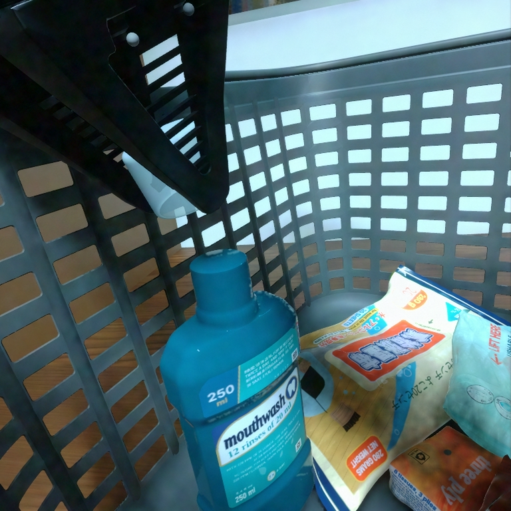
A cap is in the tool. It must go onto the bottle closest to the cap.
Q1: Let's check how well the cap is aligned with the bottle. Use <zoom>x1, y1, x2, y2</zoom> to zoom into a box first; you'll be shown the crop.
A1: <zoom>110, 160, 260, 310</zoom>
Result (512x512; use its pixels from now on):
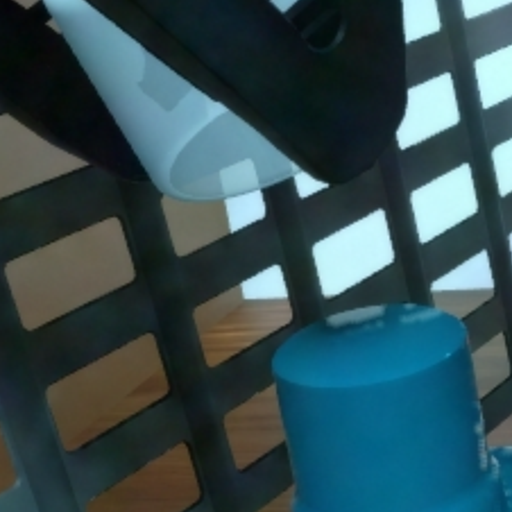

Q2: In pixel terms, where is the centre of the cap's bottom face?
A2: [280, 125]

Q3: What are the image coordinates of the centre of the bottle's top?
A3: [368, 337]

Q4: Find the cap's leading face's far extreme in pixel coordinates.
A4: [268, 81]

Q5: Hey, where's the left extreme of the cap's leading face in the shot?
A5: [156, 181]

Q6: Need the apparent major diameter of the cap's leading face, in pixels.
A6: 274

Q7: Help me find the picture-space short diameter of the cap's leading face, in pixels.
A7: 98

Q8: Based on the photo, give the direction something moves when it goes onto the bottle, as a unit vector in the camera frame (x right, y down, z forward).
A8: [0.13, 0.92, 0.37]

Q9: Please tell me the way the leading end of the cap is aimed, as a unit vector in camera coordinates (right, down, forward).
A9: [0.36, 0.77, 0.53]

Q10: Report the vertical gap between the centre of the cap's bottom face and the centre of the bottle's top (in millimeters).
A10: 29.7

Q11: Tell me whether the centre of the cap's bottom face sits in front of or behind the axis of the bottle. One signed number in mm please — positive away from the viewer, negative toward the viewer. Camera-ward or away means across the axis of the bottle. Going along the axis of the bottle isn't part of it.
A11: -1.2

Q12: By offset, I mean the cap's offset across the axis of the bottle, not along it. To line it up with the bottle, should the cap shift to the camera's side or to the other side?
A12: the other side

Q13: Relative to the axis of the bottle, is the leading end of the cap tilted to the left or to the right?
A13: right

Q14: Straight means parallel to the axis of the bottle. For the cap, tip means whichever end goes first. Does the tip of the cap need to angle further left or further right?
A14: Further left

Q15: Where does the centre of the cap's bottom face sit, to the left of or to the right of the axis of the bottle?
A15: left

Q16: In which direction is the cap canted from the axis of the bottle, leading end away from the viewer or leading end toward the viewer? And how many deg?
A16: 9° away

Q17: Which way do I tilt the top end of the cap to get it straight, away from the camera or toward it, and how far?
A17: Away from the camera, 9 degrees
